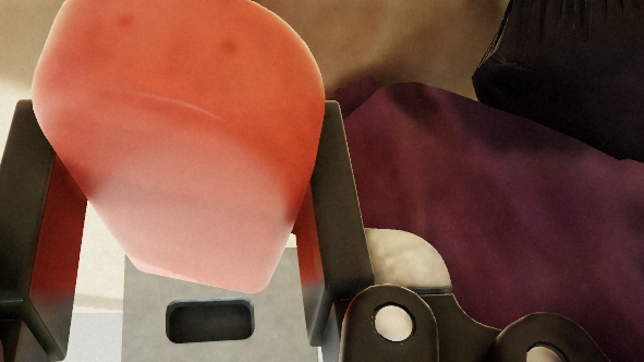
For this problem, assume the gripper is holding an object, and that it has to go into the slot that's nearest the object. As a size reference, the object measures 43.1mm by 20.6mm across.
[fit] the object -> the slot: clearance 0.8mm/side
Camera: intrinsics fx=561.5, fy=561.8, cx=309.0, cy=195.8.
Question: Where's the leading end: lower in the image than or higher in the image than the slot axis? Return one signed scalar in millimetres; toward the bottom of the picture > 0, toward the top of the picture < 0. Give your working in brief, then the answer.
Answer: Leading end at (204, 250), slot at (210, 319)
Gap along the axis ≈ 125.1 mm
Pushed straight in, it lands at (207, 310)
Its miss has a component of 8.7 px toward the top of the picture
Scale that way ≈ 1.98 px/mm
Offset = 8.7 / 1.98 = 4.4 mm
Answer: -4.4

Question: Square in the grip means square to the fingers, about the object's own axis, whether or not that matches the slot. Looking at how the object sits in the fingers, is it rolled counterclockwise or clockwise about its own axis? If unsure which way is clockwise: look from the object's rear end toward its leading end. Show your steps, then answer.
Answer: Across its leading end, its midline runs from (134, 235) to (273, 264)
Square in the fingers, that would run from (132, 253) to (274, 247)
So it's rolled about 14° clockwise
Answer: clockwise

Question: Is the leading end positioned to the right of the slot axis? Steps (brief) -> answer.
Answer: Leading end at (204, 250), slot at (210, 319)
Gap along the axis ≈ 125.1 mm
Pushed straight in, it lands at (207, 310)
Its miss has a component of 3.5 px left
Scale that way ≈ 1.98 px/mm
Offset = 3.5 / 1.98 = 1.8 mm
Answer: no

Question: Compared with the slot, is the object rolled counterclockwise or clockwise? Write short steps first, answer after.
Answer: Across its leading end, its midline runs from (134, 235) to (273, 264)
Matched to the slot, that would run from (132, 252) to (274, 247)
So it's rolled about 14° clockwise
Answer: clockwise

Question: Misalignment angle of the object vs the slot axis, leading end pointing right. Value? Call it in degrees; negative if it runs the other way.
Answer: +1

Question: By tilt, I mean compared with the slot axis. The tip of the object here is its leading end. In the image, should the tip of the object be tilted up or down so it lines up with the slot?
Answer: down

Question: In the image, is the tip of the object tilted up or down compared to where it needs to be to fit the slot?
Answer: up

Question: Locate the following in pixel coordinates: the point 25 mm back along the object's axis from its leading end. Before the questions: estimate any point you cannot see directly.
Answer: (202, 230)

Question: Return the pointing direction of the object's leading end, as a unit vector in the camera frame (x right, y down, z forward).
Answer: [-0.15, 0.30, 0.94]
